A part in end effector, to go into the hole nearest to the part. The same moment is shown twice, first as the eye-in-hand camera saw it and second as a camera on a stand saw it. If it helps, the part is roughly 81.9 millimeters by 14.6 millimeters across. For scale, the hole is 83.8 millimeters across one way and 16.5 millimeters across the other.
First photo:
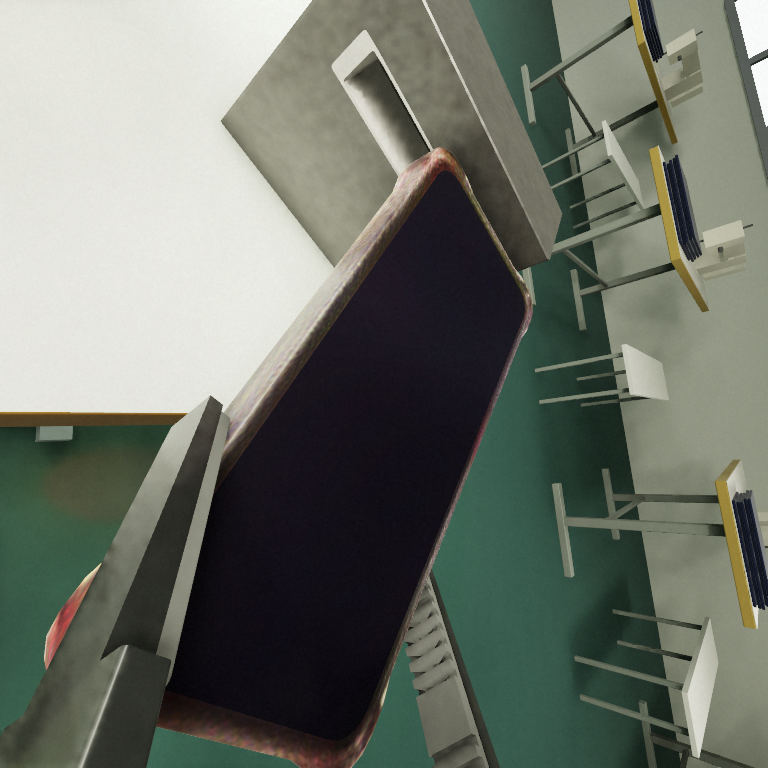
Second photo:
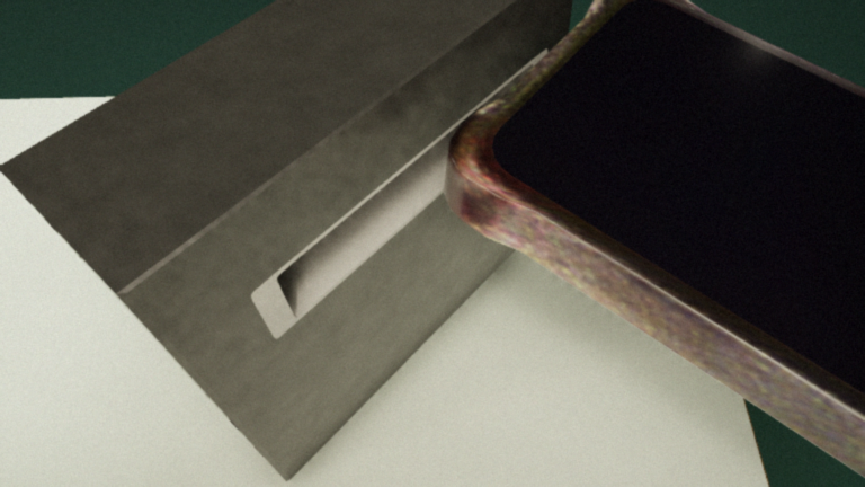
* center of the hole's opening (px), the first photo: (419, 171)
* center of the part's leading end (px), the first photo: (482, 235)
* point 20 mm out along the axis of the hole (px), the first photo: (402, 192)
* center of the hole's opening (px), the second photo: (423, 181)
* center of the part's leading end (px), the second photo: (532, 73)
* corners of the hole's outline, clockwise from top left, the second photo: (275, 277), (533, 62), (529, 112), (295, 318)
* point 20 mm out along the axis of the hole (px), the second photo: (490, 223)
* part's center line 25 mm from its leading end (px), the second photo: (625, 124)
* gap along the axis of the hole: 5.3 mm
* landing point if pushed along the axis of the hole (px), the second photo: (514, 64)
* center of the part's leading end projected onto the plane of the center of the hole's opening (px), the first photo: (485, 229)
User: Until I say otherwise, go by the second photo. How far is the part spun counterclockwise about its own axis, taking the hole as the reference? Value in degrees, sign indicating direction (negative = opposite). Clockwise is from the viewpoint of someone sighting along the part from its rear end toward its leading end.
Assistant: -1
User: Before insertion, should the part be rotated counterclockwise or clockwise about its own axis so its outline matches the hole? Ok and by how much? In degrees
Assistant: 1° counterclockwise
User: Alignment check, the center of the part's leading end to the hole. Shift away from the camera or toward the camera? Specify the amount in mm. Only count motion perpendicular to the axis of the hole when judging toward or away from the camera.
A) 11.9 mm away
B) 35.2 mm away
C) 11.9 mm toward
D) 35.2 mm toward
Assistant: C
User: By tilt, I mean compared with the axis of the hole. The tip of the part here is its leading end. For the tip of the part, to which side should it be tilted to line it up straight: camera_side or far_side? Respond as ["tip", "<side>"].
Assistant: ["tip", "far_side"]
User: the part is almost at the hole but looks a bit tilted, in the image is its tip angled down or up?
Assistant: its tip is angled up.
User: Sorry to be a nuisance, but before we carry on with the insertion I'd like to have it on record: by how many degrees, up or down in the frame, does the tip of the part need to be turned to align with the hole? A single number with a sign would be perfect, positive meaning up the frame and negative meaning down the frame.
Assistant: -2°
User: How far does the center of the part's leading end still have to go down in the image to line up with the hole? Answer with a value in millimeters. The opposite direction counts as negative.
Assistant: +34.0
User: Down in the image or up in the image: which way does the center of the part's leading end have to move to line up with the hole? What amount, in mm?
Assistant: 34.0 mm down
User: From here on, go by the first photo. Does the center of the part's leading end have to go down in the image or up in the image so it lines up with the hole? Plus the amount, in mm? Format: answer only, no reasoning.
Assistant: 18.7 mm up
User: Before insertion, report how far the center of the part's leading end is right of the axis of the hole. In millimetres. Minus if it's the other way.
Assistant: +30.8
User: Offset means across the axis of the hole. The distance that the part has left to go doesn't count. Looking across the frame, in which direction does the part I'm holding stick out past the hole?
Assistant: To the right.
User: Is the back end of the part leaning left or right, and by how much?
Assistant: Left, 3°
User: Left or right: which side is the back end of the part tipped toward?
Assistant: Left
